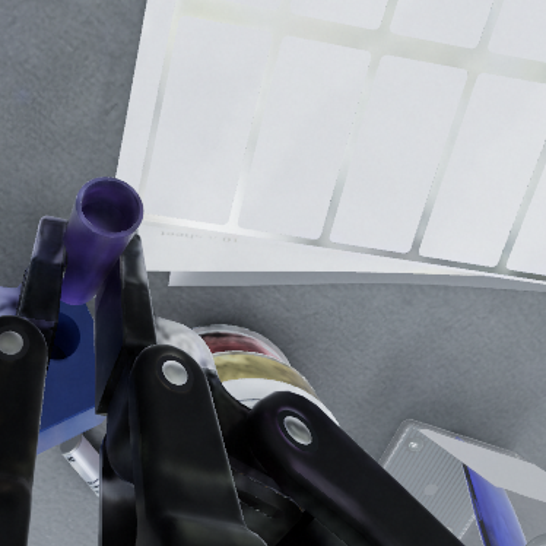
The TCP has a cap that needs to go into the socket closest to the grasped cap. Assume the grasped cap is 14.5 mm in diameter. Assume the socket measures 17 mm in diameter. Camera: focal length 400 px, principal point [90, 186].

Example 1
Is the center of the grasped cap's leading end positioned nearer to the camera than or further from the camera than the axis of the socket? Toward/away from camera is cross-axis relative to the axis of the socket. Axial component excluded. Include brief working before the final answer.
Leading end at [74, 280], socket at [56, 335]
Gap along the axis ≈ 33.1 mm
Pushed straight in, it lands at [58, 329]
Its miss has a component of 5.7 px further from the camera
Scale that way ≈ 2.77 px/mm
Offset = 5.7 / 2.77 = 2.1 mm
=> Further
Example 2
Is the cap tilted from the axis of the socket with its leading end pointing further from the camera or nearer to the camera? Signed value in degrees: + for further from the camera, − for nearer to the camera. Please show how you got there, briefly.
If it were straight, the cap would be seen about 32° from end-on
It's seen about 21° from end-on
Its rear end leans 32 - 21 = 11° nearer to the camera, so its leading end points further from the camera
=> +11
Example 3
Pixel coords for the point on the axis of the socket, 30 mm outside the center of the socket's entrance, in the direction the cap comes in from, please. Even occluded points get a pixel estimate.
[70, 292]
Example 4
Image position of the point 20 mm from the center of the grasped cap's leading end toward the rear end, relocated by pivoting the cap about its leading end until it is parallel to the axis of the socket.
[88, 240]
